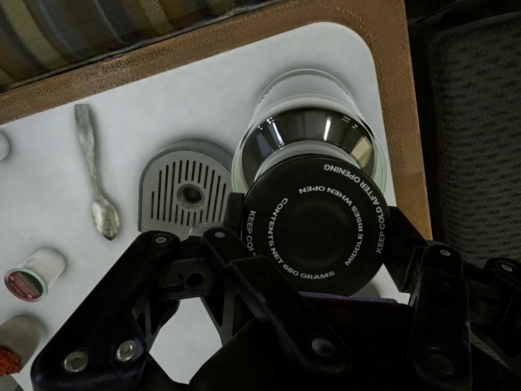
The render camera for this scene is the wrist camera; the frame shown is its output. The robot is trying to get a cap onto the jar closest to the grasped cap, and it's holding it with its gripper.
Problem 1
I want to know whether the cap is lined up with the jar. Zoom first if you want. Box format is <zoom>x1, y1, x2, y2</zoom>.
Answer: <zoom>190, 90, 450, 350</zoom>
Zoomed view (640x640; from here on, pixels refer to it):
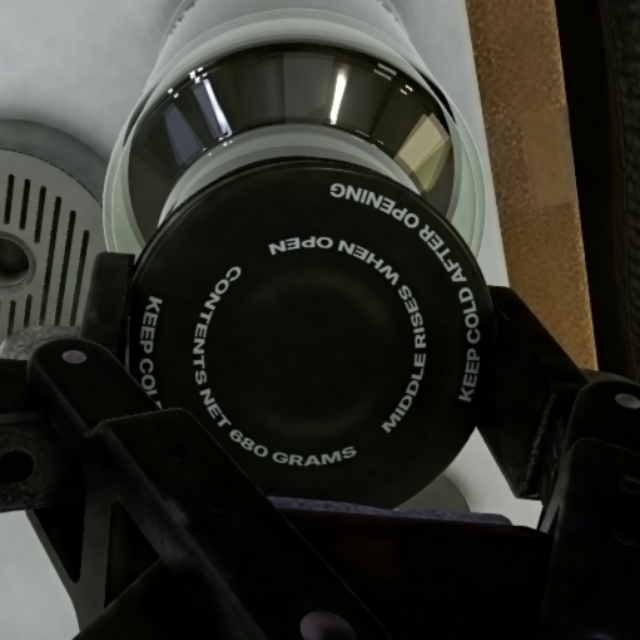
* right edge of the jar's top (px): (445, 277)
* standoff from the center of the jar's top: 21 mm

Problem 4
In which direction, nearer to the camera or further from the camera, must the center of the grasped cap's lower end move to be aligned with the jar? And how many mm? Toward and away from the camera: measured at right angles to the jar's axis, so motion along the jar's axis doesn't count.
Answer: 0 mm

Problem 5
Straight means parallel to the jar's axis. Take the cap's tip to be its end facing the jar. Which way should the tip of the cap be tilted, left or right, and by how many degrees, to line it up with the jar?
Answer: Right, 9 degrees

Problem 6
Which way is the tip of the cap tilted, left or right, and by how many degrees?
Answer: Left, 9 degrees
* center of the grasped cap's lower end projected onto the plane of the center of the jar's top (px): (297, 287)
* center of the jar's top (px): (293, 285)

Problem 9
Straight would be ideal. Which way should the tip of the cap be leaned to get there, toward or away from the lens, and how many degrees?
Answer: Toward the lens, 18°

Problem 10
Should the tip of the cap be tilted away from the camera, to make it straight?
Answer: No
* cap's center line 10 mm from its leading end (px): (310, 354)
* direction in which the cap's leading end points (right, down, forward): [-0.04, -0.13, 0.99]
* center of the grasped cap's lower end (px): (300, 341)
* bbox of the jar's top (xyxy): [150, 146, 443, 405]
